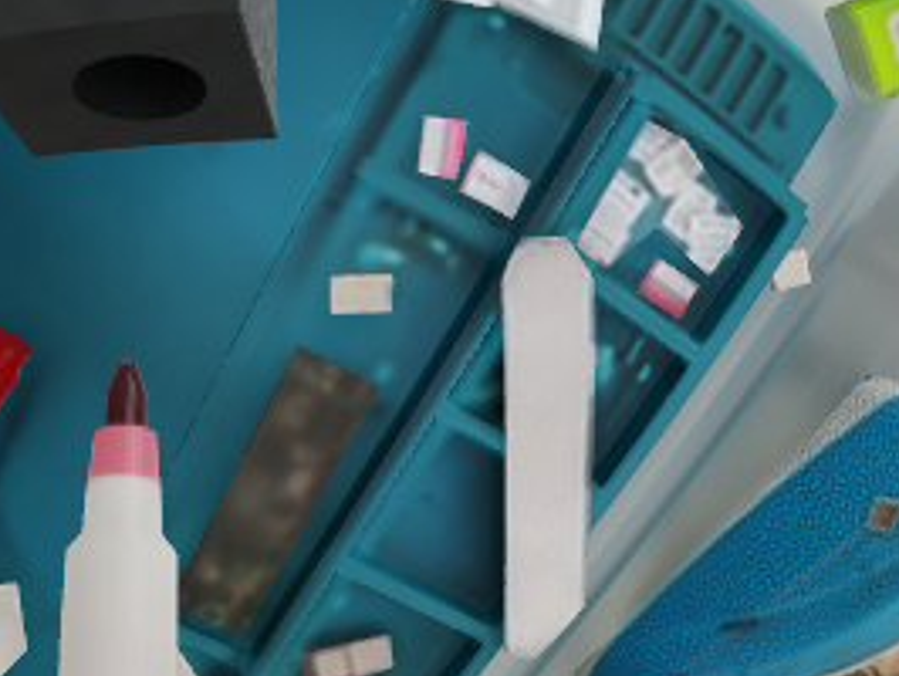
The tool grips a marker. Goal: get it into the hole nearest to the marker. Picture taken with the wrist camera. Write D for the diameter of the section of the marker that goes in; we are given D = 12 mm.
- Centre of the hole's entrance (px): x=139, y=89
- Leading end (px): x=127, y=360
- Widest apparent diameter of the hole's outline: 137 px
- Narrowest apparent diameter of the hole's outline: 65 px
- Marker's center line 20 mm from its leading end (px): x=121, y=537
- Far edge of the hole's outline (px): x=137, y=120
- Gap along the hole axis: 35 mm
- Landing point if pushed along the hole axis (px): x=137, y=88
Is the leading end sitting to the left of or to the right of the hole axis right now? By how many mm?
0 mm
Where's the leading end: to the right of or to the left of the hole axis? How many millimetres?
0 mm
